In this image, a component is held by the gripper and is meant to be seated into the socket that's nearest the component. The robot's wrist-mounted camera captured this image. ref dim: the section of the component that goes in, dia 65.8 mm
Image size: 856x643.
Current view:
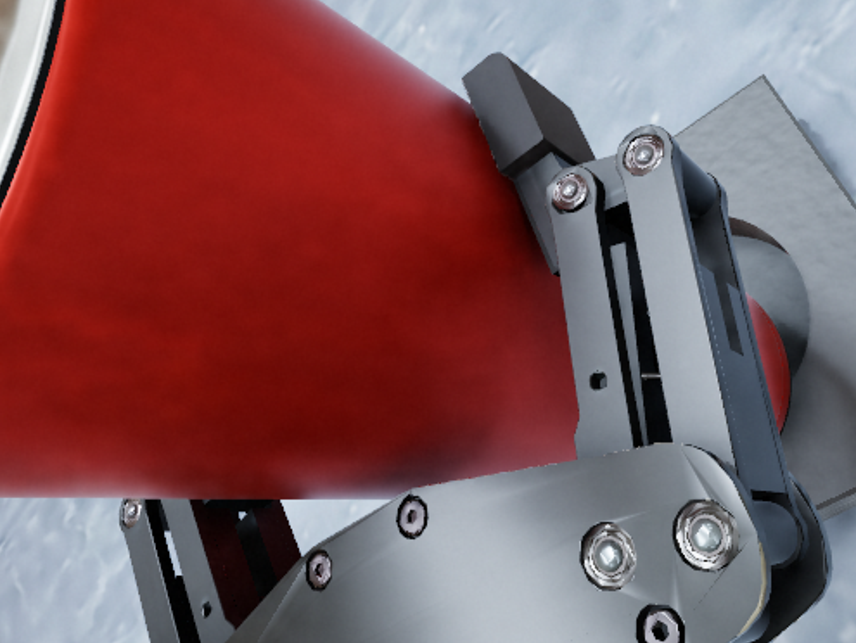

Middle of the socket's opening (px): (693, 320)
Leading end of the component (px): (677, 383)
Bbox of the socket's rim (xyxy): [594, 214, 810, 434]
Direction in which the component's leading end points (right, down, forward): [0.55, 0.26, 0.80]
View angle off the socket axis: 24°
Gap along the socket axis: 3.0 mm
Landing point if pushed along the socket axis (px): (681, 384)
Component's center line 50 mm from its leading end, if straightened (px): (599, 353)
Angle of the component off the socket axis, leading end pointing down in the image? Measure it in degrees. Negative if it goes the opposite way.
-1
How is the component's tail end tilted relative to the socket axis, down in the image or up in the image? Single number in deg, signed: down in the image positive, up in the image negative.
1
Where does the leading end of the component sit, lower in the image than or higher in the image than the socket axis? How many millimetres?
Lower, 18.7 mm
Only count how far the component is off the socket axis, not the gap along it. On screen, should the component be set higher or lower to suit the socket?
higher
